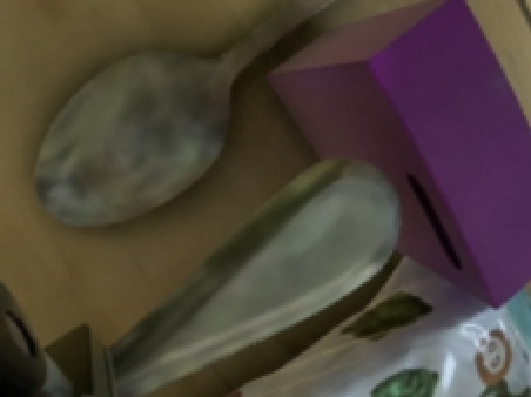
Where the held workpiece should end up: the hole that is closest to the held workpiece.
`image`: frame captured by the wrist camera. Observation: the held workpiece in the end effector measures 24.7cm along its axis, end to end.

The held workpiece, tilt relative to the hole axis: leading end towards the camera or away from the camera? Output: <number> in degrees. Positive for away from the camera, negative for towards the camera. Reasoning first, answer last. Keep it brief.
If it were straight, the held workpiece would be seen about 73° from end-on
It's seen about 68° from end-on
Its back end leans 73 - 68 = 5° towards the camera, so its leading end points away from the camera
Answer: 5
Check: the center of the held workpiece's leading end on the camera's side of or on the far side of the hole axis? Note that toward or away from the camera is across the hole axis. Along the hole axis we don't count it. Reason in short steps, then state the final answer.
Leading end at (392, 186), hole at (436, 223)
Gap along the axis ≈ 6.4 mm
Pushed straight in, it lands at (415, 167)
Its miss has a component of 16.6 px towards the camera
Scale that way ≈ 1.51 px/mm
Offset = 16.6 / 1.51 = 11.0 mm
Answer: camera's side
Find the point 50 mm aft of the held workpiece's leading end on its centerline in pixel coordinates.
(188, 334)
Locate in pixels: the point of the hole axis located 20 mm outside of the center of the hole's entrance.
(366, 278)
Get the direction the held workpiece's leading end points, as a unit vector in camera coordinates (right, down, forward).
[0.82, -0.57, -0.03]
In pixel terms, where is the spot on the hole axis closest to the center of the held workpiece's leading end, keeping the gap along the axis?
(414, 241)
